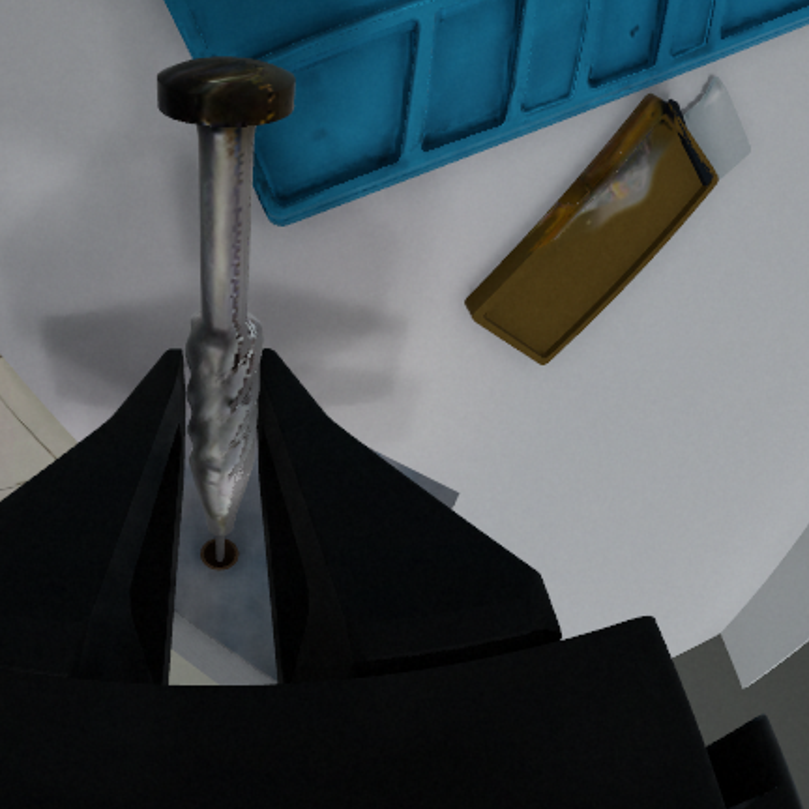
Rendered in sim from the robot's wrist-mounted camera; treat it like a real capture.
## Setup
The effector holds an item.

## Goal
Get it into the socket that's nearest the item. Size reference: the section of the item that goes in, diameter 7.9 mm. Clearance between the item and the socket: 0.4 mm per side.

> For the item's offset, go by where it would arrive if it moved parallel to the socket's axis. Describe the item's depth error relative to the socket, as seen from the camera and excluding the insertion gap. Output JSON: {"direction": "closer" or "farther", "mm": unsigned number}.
{"direction": "closer", "mm": 2}

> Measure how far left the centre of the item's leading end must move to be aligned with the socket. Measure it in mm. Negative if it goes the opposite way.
0

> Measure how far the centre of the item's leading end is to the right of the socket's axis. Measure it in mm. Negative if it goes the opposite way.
0

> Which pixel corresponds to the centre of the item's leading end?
x=220, y=558

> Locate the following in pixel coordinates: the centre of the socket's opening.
x=219, y=553

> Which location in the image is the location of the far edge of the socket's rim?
x=219, y=540

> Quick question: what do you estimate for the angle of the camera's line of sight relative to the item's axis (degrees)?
28

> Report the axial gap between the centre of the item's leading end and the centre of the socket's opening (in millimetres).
1

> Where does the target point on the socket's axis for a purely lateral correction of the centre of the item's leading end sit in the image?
x=219, y=552

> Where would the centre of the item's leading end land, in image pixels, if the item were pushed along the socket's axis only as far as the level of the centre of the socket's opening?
x=220, y=559
